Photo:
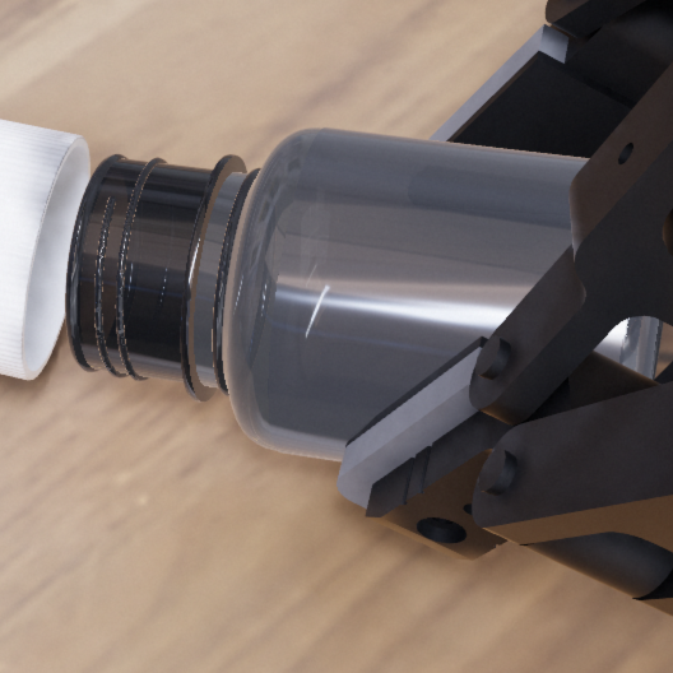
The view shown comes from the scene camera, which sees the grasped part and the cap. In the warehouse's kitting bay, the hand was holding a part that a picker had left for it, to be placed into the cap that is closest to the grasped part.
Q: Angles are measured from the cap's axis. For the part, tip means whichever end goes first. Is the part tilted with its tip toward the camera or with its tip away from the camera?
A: It's tilted 7° with its tip away from the camera.
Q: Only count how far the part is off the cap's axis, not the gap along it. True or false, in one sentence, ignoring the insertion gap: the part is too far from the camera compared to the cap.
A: True, it is too far from the camera.
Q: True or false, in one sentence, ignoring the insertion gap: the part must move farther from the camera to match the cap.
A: False, it must not move farther from the camera.
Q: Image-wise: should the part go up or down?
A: Down
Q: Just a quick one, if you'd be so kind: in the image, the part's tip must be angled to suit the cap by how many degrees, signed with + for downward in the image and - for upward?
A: -4°
